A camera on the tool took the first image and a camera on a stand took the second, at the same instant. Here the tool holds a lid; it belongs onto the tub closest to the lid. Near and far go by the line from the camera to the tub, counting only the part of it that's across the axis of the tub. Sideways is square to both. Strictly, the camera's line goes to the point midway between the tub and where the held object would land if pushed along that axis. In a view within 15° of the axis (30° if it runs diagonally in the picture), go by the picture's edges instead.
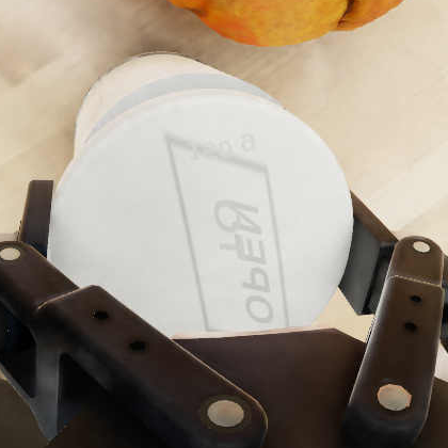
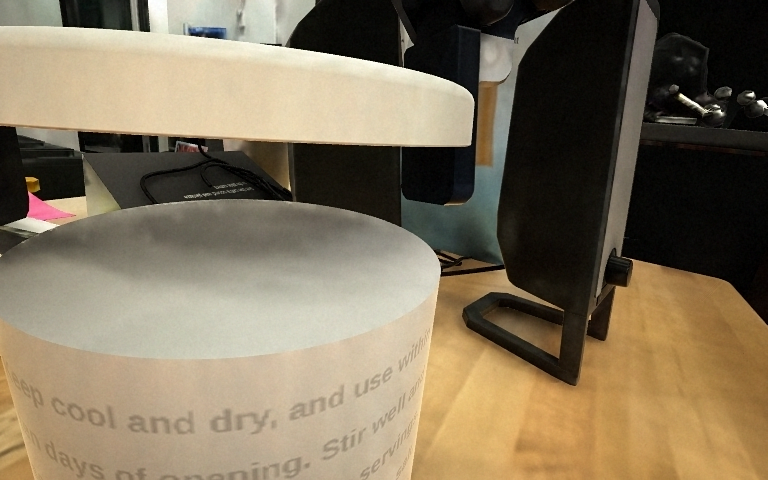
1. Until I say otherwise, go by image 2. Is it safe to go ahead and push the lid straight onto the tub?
No. Swing the lid's back end 2° toward the viewer, pivoting on its leading end. Move the lid 1 mm to the left and 5 mm toward the viewer. Then slide it straight on.
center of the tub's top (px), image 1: (197, 199)
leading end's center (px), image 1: (200, 240)
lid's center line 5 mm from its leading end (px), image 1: (204, 248)
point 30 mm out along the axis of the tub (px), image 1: (218, 236)
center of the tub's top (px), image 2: (253, 242)
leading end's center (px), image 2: (260, 132)
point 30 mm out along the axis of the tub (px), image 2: (251, 76)
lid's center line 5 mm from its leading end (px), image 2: (259, 105)
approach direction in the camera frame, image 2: [-0.10, 0.94, 0.31]
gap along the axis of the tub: 20 mm
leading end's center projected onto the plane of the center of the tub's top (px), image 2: (260, 234)
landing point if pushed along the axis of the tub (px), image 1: (188, 214)
